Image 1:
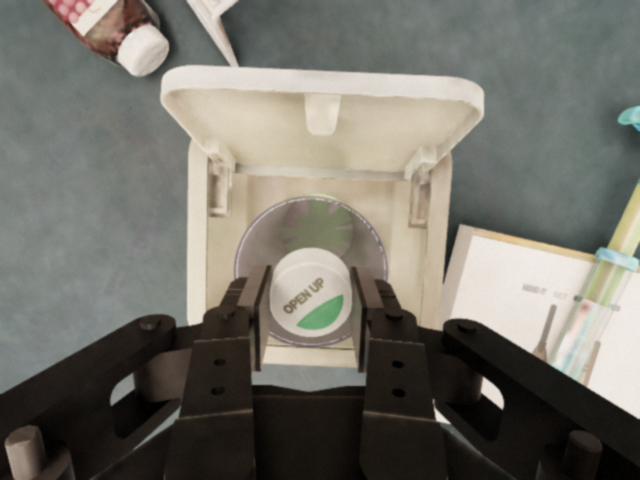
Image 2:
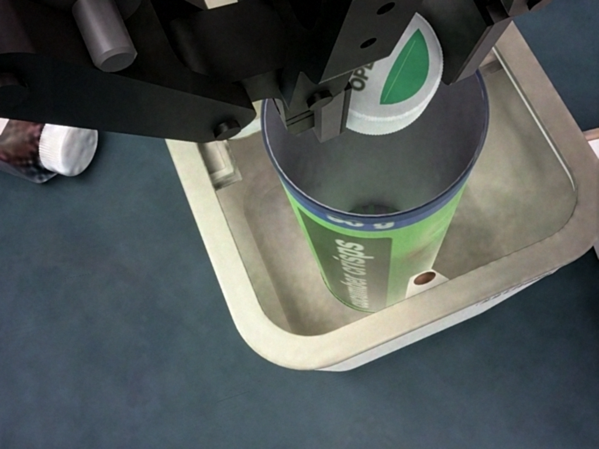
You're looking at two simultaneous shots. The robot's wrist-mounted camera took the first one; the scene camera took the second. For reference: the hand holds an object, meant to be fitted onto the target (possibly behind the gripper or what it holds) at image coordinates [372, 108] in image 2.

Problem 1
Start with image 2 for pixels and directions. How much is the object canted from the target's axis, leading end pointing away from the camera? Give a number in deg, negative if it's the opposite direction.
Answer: 11.5
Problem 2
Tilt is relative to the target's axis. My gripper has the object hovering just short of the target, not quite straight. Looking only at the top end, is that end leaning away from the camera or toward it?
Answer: Toward the camera.
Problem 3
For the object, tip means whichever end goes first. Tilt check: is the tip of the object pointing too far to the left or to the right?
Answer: left
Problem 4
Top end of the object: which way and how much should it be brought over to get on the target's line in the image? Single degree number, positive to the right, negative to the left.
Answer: -6.6°
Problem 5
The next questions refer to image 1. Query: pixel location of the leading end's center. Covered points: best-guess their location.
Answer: [311, 284]
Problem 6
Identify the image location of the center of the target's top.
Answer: [310, 273]
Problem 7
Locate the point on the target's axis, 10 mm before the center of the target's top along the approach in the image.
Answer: [310, 278]
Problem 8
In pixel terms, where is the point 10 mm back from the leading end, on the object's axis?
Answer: [310, 296]
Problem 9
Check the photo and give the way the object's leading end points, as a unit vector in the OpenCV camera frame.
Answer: [-0.01, -0.34, 0.94]
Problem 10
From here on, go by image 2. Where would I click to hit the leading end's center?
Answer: [375, 77]
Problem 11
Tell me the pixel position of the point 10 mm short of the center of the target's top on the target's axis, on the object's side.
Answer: [372, 92]
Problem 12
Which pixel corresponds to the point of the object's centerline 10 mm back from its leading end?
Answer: [379, 65]
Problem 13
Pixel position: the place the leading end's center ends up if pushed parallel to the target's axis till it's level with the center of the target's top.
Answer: [375, 108]
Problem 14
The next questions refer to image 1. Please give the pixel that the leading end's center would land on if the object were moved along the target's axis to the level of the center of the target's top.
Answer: [312, 275]
